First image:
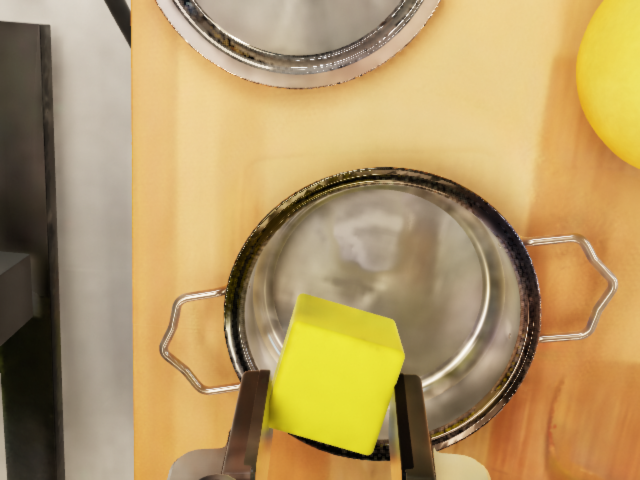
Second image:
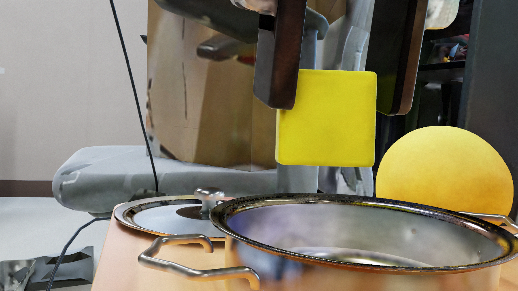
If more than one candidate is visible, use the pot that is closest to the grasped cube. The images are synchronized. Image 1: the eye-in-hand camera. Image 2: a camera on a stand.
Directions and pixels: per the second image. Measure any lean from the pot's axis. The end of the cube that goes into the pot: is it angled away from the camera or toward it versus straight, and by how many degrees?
Toward the camera, 5°

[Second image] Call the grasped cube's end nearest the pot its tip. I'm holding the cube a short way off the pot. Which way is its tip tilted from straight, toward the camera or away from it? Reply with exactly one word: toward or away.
toward

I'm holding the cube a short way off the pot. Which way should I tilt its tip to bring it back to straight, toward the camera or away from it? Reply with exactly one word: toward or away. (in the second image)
away

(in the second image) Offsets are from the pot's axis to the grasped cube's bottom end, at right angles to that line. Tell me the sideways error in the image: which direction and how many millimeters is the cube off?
Left, 13.5 mm

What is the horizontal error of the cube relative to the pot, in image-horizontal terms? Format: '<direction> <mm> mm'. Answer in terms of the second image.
left 13.5 mm

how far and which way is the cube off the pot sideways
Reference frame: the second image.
13.5 mm left

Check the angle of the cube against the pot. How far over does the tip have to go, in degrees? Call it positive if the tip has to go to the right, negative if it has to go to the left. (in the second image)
-2°

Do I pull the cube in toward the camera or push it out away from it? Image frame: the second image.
Push it out away from the camera, 7.1 mm.

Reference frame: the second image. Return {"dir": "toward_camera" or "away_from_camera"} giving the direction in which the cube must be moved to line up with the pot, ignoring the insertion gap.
{"dir": "away_from_camera"}

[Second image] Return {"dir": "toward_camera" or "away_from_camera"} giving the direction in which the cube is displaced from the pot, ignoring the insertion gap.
{"dir": "toward_camera"}
